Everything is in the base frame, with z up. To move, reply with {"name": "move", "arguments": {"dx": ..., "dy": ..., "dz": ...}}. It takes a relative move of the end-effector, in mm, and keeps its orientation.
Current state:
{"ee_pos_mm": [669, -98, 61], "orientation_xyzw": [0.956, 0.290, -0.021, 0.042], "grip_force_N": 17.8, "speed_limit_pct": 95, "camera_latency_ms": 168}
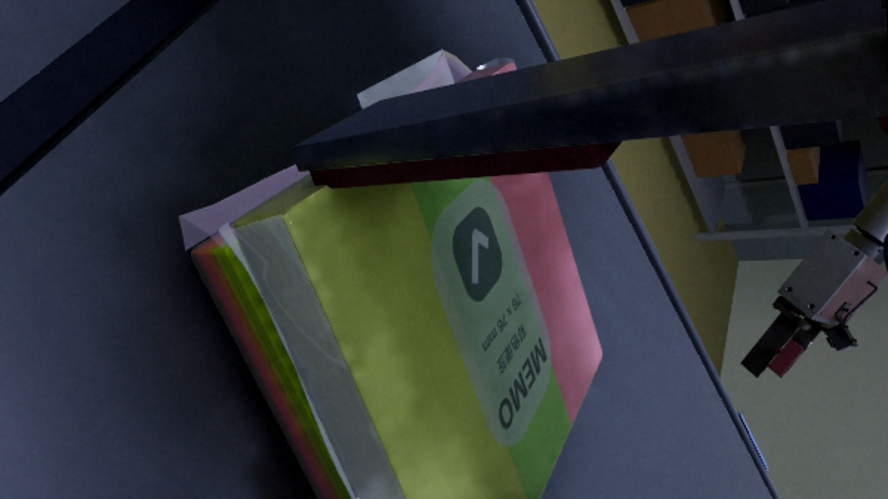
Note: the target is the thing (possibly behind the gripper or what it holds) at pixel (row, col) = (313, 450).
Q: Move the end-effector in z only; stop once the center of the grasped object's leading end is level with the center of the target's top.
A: {"name": "move", "arguments": {"dx": 0, "dy": 0, "dz": -7}}
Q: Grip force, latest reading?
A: 17.8 N
